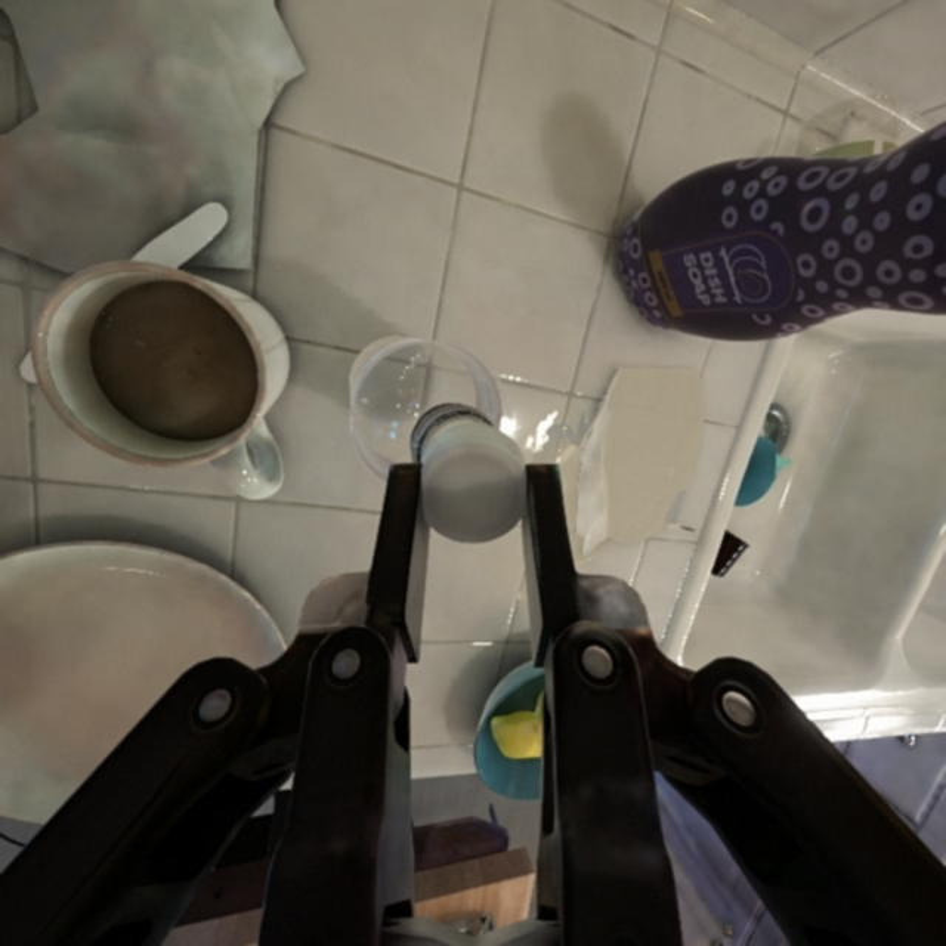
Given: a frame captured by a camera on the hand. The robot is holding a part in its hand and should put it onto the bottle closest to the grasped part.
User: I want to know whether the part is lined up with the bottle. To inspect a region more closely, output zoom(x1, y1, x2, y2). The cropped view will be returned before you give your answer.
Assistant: zoom(290, 320, 520, 550)
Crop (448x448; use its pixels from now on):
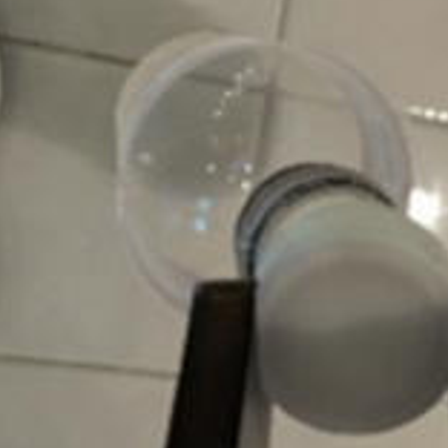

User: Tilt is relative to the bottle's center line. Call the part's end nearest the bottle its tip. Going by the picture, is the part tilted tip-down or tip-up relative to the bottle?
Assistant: tip-up

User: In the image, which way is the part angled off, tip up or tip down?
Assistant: Tip up

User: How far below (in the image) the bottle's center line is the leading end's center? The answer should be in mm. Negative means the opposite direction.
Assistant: -1.8

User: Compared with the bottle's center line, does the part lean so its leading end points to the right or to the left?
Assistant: Right

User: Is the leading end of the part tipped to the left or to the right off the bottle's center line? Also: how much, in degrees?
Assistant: Right, 15°

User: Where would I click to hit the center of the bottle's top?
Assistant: (338, 269)

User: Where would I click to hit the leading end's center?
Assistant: (355, 299)

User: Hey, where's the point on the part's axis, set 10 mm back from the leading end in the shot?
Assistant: (355, 333)

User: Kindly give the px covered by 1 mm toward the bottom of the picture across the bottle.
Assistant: 6.5

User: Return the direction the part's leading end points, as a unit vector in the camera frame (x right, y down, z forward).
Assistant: [0.00, -0.39, 0.92]

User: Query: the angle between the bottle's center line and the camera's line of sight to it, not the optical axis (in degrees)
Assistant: 21°

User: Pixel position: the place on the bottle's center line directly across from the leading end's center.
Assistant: (375, 310)

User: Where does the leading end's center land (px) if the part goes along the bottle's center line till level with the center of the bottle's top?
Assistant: (321, 259)
